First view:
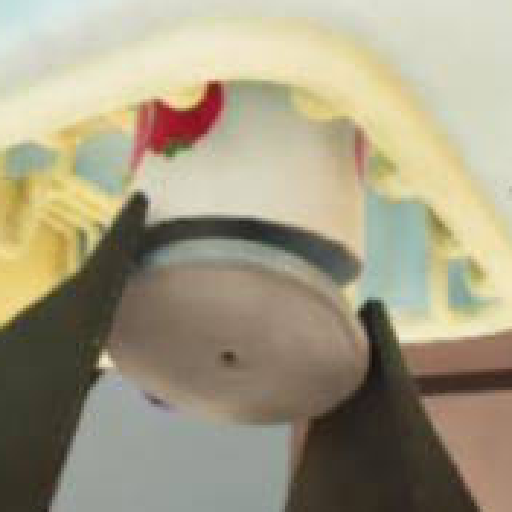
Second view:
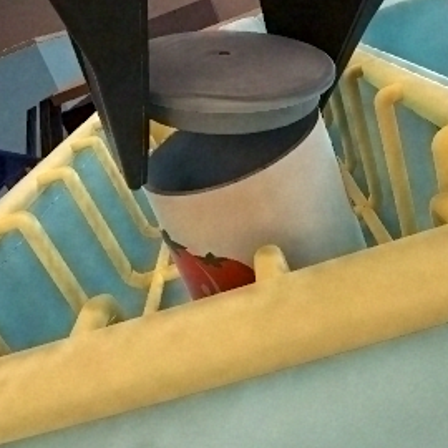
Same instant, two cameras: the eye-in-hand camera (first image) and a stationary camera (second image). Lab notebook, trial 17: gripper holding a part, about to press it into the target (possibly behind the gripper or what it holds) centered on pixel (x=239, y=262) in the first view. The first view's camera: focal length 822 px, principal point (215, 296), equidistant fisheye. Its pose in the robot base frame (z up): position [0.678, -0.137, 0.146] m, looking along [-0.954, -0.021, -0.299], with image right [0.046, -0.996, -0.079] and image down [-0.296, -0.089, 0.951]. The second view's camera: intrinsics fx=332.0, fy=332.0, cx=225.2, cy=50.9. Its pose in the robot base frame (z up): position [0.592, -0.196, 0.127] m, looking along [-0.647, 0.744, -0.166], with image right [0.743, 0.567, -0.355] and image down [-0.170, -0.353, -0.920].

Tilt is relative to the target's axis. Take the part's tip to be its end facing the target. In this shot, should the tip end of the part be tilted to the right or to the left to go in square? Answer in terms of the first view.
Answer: It should be tilted to the left.
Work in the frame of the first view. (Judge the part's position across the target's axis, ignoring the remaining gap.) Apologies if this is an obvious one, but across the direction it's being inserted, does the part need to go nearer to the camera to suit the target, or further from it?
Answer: further
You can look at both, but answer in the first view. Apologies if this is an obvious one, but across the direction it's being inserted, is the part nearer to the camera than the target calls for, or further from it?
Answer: nearer
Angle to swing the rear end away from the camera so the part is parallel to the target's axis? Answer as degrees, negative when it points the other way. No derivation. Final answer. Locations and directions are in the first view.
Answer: 22
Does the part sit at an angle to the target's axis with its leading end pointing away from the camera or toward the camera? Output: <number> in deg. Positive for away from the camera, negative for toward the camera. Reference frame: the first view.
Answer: 22
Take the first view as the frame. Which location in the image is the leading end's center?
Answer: (237, 320)
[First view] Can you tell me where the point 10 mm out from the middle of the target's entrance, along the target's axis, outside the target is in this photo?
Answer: (235, 315)
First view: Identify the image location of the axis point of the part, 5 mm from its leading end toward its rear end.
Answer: (232, 343)
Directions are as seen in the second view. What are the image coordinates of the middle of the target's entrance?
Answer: (227, 134)
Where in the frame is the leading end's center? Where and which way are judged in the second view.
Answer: (224, 85)
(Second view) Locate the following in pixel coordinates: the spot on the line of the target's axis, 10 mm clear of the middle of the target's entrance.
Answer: (212, 97)
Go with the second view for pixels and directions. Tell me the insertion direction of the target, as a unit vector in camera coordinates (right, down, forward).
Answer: [0.35, 0.92, 0.17]
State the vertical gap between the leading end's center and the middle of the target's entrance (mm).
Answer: 12.4 mm
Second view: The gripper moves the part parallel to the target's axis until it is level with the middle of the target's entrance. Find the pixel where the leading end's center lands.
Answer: (243, 134)
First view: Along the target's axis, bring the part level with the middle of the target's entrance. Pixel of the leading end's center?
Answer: (242, 253)
